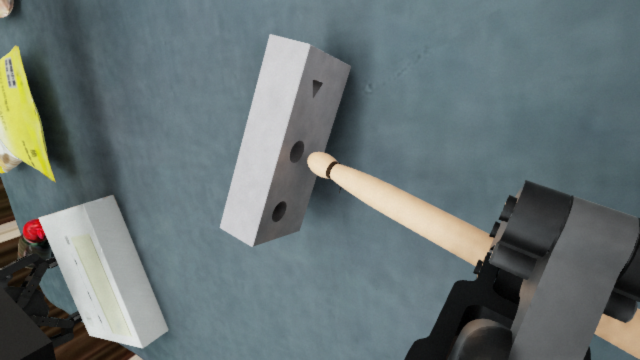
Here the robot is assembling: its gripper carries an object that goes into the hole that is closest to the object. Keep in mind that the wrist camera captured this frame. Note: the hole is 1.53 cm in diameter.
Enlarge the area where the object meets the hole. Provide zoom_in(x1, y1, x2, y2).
zoom_in(270, 90, 400, 220)
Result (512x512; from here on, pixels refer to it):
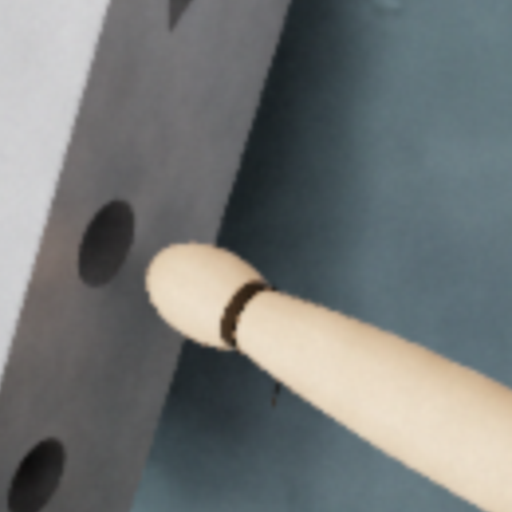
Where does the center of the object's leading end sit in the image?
(157, 267)
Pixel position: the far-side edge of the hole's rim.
(128, 252)
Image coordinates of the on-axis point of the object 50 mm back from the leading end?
(407, 400)
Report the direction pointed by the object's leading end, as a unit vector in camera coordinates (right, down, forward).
[-0.71, -0.41, 0.58]
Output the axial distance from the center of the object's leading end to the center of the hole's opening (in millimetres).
11.7 mm
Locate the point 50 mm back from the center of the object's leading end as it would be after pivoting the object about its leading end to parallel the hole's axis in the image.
(440, 384)
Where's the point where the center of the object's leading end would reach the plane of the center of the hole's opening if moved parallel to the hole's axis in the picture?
(98, 242)
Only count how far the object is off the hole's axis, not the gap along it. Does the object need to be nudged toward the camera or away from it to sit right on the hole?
Away from it
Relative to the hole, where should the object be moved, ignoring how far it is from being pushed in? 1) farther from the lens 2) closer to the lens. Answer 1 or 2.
1
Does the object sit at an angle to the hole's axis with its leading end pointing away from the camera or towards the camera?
away
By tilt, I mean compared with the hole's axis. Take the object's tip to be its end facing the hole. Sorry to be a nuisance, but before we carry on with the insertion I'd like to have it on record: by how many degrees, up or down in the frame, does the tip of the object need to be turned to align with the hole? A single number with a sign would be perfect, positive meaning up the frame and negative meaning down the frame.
-4°
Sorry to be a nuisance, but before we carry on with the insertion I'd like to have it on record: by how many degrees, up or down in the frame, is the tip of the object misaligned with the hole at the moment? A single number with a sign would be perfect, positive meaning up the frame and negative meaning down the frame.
+4°
